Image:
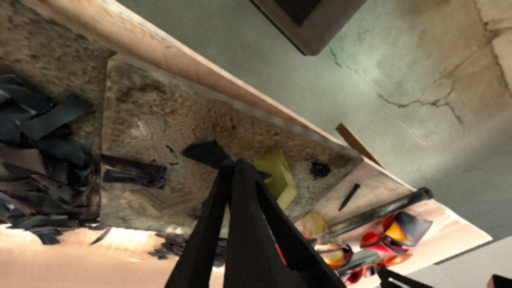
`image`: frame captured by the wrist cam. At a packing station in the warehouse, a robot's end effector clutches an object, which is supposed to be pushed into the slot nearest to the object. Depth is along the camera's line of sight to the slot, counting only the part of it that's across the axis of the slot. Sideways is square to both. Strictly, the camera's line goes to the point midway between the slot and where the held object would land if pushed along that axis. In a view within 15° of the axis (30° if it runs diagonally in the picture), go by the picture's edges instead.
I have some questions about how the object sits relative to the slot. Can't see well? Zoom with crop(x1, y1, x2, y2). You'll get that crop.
crop(180, 130, 290, 240)
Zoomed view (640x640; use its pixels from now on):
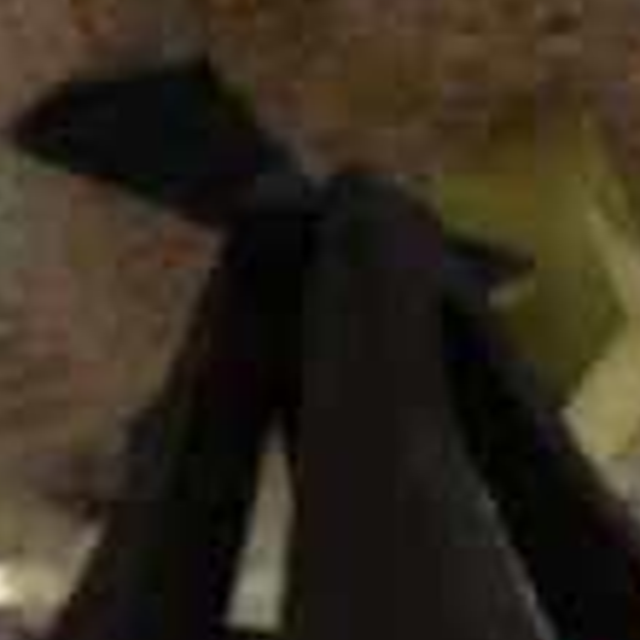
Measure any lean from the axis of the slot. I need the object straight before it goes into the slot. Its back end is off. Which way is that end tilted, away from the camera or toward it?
Away from the camera.
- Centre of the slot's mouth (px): [486, 303]
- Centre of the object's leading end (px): [474, 297]
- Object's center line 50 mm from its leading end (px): [176, 137]
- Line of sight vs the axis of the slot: 20°
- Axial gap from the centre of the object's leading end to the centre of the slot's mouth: 0.34 cm
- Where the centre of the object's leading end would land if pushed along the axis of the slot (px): [483, 301]
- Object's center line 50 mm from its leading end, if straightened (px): [283, 199]
